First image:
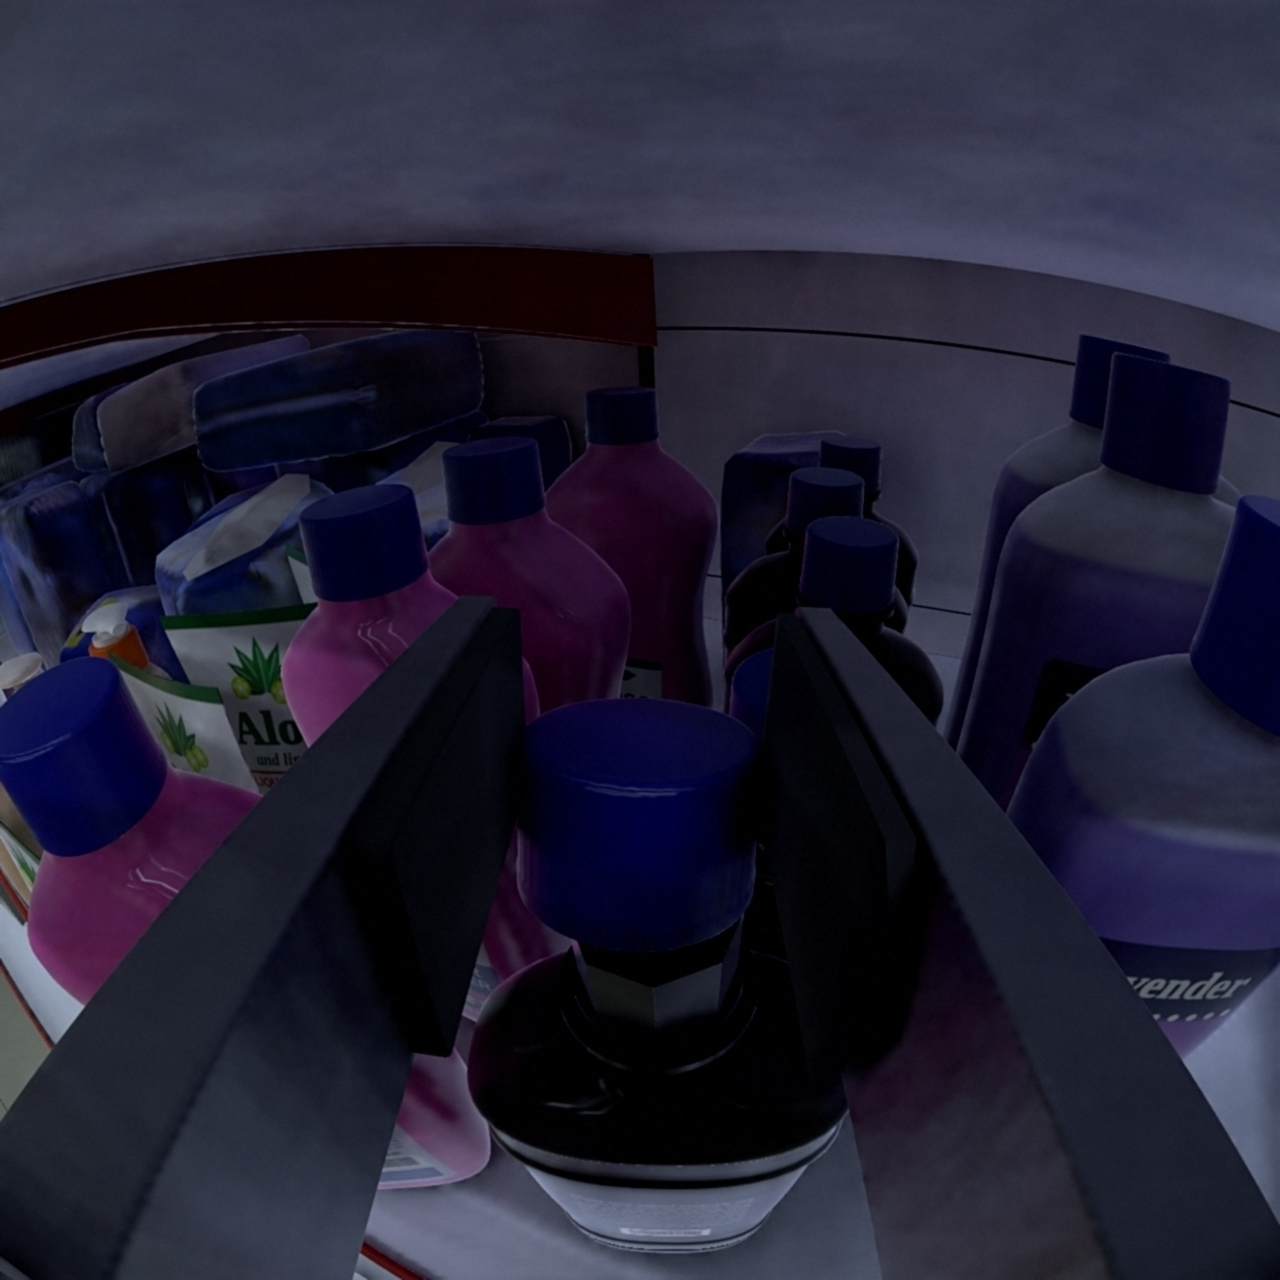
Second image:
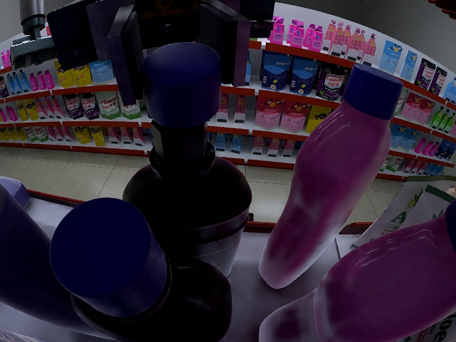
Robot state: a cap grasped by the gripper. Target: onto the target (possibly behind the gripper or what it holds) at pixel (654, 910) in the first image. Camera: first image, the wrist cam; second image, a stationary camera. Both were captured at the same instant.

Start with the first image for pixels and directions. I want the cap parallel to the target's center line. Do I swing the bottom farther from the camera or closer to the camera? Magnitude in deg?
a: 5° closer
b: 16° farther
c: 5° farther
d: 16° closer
b
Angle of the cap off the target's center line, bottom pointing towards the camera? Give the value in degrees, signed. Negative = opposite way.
16
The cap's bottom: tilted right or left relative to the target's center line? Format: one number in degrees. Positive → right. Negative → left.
-5
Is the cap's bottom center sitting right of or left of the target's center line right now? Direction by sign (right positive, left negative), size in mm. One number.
-2.1
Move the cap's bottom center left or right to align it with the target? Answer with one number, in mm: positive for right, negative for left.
2.1
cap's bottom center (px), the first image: (635, 877)
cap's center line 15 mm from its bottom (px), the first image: (639, 767)
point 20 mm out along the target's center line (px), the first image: (649, 801)
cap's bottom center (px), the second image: (183, 101)
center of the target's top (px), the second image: (179, 118)
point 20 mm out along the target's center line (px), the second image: (177, 71)
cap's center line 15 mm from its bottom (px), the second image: (181, 68)
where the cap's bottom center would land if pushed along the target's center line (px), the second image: (184, 117)
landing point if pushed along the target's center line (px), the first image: (638, 913)
